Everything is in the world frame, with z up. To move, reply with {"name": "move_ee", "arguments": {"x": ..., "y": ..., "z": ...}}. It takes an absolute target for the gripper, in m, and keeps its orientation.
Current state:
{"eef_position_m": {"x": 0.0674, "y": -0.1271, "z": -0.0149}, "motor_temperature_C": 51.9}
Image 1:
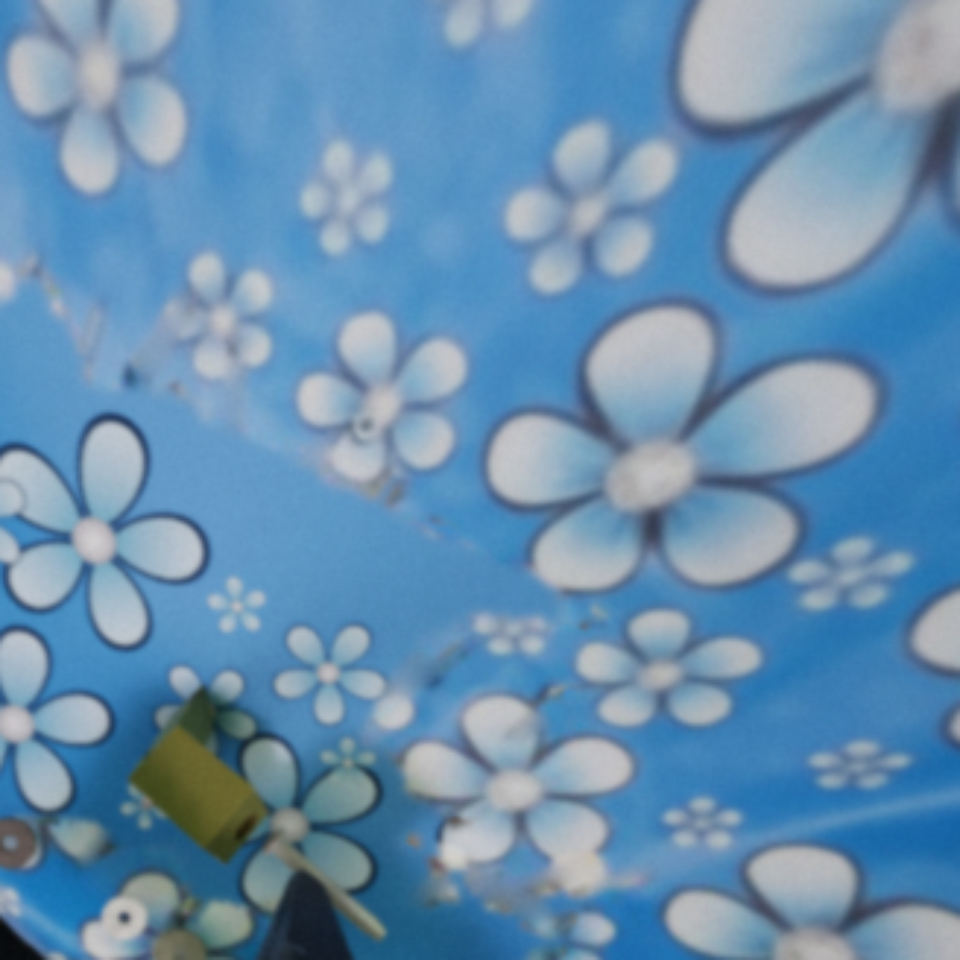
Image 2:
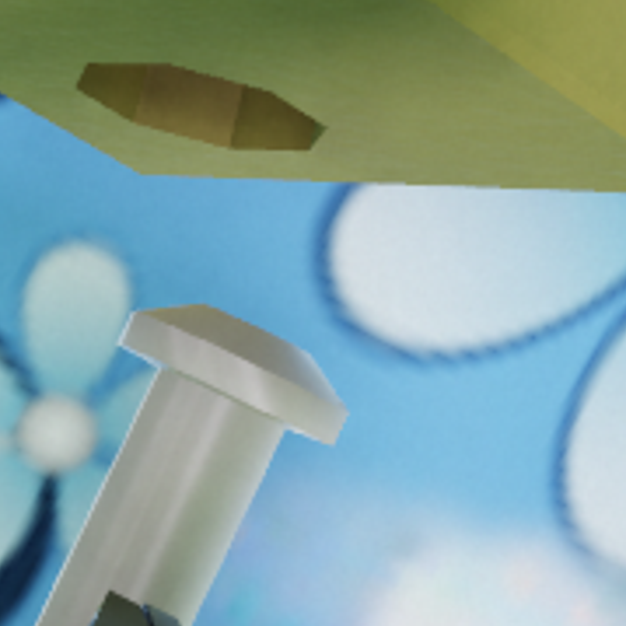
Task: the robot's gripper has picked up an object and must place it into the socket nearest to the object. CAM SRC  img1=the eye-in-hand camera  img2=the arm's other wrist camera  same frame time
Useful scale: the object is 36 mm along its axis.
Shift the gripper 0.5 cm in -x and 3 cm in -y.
{"name": "move_ee", "arguments": {"x": 0.0624, "y": -0.1571, "z": -0.0149}}
